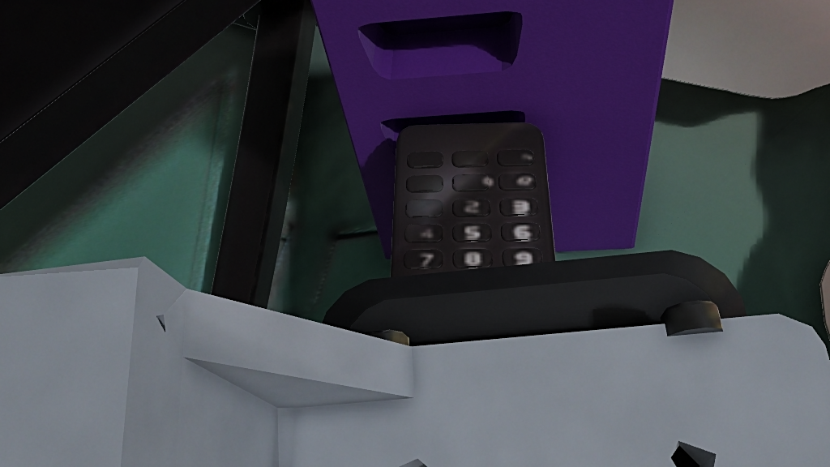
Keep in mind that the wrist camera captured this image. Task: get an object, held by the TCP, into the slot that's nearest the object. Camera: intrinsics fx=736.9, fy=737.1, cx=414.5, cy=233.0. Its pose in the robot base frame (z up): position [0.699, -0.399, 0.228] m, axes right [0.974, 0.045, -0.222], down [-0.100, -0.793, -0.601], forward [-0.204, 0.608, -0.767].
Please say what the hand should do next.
Swing the object's back end 4° towards the camera, pivoting on its leading end. Twist it 5° counterclockwise, as seen from its back end. Shift the object 4.9 mm left and 2.2 mm away from the camera. Then push it straight in.

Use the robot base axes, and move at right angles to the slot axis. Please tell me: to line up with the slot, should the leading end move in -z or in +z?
-z

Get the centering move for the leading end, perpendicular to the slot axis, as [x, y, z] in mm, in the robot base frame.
[-5.2, 0.0, -1.3]

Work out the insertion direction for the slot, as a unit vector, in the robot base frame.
[0.00, 1.00, 0.00]

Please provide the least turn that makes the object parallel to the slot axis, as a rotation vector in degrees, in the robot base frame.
[-4, 0, 0]
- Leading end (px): (469, 140)
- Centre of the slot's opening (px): (454, 138)
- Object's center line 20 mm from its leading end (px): (470, 190)
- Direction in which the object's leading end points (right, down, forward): [0.02, -0.84, 0.55]
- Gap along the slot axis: 3.4 mm
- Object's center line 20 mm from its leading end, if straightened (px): (469, 187)
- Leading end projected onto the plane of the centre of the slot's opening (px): (469, 133)
